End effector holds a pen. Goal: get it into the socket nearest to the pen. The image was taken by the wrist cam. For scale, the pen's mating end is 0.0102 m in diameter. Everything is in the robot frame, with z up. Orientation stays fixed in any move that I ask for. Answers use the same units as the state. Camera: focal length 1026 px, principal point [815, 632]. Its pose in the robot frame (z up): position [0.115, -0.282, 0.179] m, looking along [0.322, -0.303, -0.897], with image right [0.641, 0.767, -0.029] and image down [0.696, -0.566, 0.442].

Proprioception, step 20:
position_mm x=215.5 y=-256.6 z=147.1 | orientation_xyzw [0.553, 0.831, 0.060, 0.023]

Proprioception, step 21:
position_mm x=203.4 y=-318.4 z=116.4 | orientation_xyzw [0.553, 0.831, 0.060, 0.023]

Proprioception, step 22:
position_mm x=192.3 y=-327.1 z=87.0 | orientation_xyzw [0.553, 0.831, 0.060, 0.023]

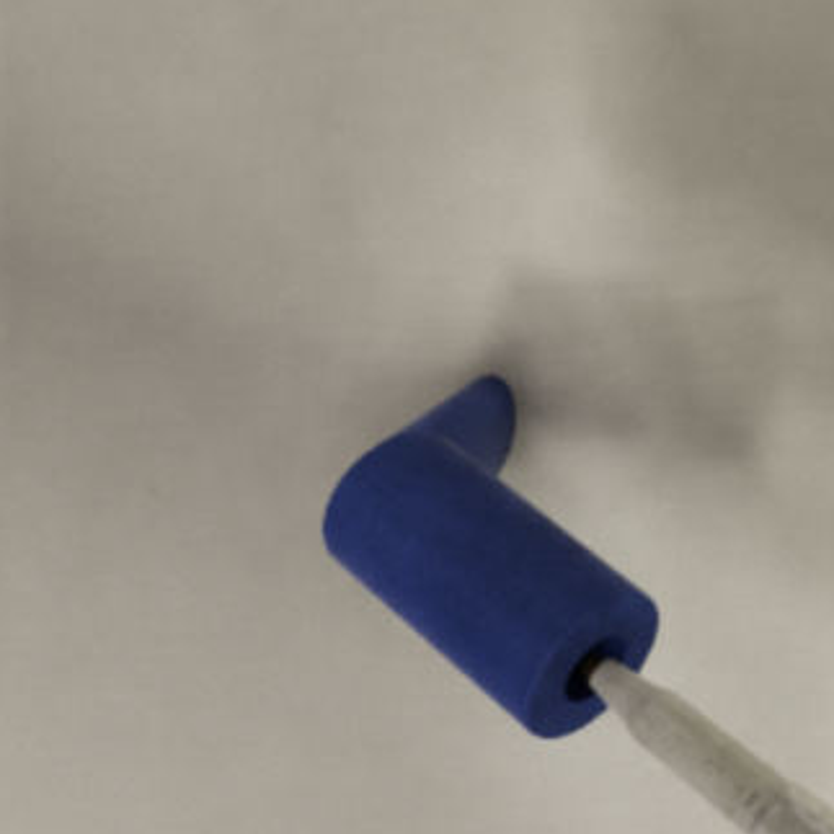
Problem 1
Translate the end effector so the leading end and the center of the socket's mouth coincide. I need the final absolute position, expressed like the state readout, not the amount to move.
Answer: x=195.0 y=-329.4 z=82.5

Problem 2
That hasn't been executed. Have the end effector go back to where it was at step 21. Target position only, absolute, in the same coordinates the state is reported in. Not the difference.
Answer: x=203.4 y=-318.4 z=116.4
